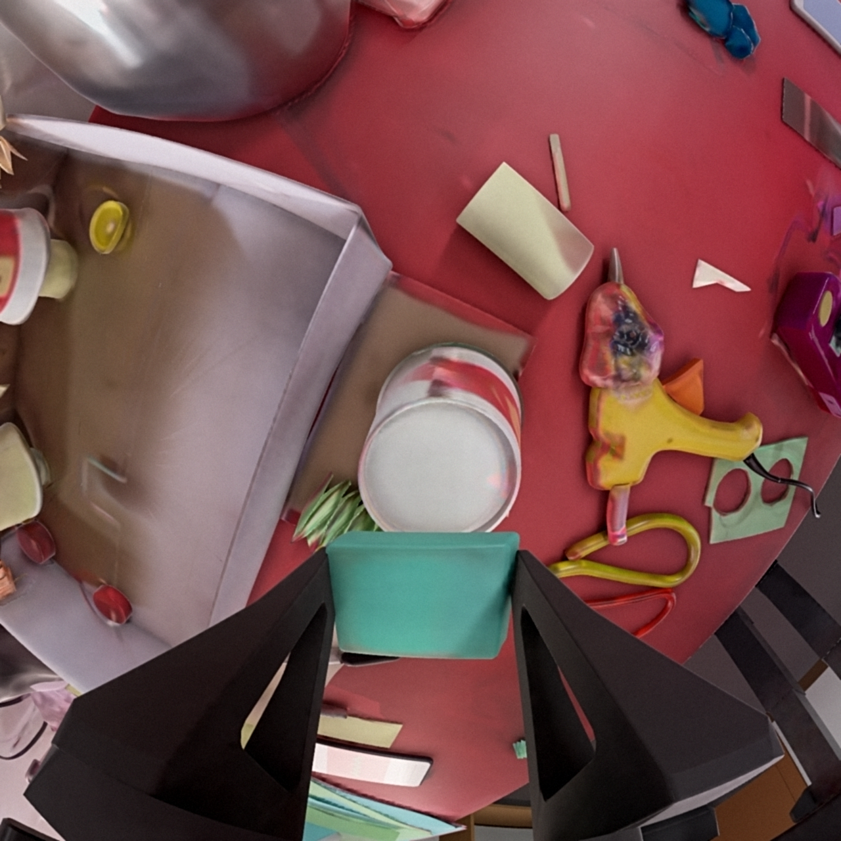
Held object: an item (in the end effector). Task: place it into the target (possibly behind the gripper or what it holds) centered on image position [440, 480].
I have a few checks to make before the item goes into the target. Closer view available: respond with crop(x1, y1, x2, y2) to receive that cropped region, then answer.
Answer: crop(200, 330, 540, 670)
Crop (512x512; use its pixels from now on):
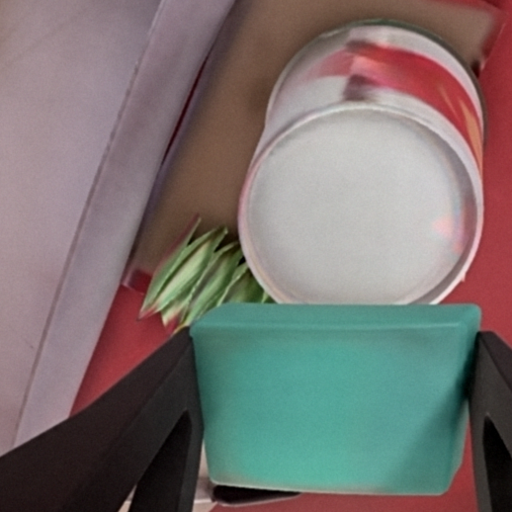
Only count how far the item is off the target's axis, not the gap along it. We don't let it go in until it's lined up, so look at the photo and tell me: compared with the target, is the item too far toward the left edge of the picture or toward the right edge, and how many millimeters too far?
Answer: Toward the left edge, 3 mm
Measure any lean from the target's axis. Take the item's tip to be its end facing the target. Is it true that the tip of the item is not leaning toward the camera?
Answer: Yes
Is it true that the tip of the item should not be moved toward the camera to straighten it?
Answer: No
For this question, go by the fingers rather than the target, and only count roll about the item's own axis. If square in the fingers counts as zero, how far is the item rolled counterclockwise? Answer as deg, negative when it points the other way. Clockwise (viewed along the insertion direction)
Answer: 1
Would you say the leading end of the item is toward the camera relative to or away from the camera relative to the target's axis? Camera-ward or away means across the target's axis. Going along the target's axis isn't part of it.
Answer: Away
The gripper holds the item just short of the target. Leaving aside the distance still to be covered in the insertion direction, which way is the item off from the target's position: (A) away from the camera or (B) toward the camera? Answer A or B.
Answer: A
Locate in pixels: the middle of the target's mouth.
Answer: (361, 227)
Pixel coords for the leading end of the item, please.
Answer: (347, 395)
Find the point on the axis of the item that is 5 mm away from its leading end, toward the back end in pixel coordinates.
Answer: (346, 412)
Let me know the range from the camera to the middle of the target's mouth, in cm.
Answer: 13.2 cm
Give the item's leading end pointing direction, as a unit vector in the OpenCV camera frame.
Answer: [0.03, -0.25, 0.97]
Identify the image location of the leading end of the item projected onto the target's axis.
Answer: (362, 300)
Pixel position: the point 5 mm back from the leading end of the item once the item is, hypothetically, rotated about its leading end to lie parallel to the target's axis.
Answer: (346, 412)
